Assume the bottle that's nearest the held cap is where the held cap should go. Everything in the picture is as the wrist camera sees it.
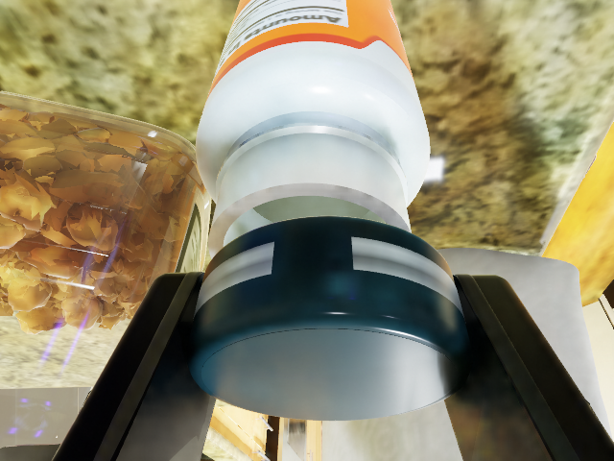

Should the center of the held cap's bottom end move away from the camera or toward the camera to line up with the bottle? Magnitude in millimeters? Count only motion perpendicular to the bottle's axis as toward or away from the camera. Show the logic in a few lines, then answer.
Leading end at [326, 296], bottle at [310, 256]
Gap along the axis ≈ 9.3 mm
Pushed straight on, it lands at [325, 250]
Its miss has a component of 7.0 px toward the camera
Scale that way ≈ 3.37 px/mm
Offset = 7.0 / 3.37 = 2.1 mm
Answer: 2.1 mm away

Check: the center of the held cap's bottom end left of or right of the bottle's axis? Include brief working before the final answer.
Leading end at [326, 296], bottle at [310, 256]
Gap along the axis ≈ 9.3 mm
Pushed straight on, it lands at [325, 250]
Its miss has a component of 15.7 px right
Scale that way ≈ 5.63 px/mm
Offset = 15.7 / 5.63 = 2.8 mm
Answer: Right

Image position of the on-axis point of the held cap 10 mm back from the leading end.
[327, 356]

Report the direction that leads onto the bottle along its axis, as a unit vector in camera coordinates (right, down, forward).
[0.02, -0.77, 0.64]

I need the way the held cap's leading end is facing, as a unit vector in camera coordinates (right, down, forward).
[0.02, -0.76, 0.65]

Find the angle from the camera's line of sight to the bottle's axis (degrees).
54
